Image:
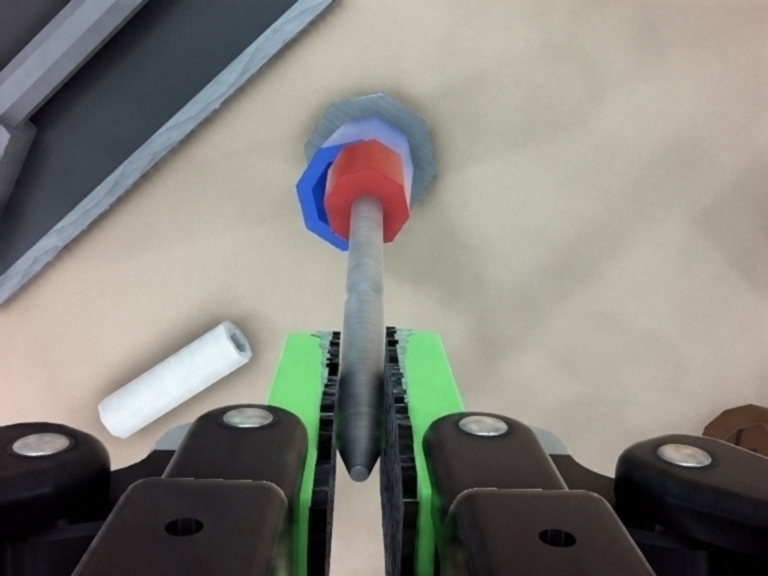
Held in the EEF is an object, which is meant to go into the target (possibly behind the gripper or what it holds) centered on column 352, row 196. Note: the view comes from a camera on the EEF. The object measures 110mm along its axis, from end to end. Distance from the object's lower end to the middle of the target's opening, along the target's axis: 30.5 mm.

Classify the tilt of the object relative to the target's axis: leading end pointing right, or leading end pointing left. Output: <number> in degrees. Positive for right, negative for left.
-3.0
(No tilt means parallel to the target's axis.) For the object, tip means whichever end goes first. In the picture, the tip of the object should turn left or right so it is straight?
right
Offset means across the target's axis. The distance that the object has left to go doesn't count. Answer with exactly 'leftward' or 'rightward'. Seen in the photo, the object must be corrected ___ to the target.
leftward
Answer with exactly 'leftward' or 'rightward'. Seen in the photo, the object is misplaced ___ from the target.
rightward
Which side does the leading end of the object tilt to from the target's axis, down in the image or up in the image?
up
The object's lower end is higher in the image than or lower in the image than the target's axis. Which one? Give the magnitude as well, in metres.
0.0104 m higher
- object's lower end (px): (367, 176)
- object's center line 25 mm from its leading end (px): (366, 217)
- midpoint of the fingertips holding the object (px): (360, 403)
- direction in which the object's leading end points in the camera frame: [-0.01, -0.47, 0.88]
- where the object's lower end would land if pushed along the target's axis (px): (375, 159)
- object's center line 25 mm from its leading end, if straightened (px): (360, 193)
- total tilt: 12.6 deg
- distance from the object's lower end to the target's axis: 0.0122 m
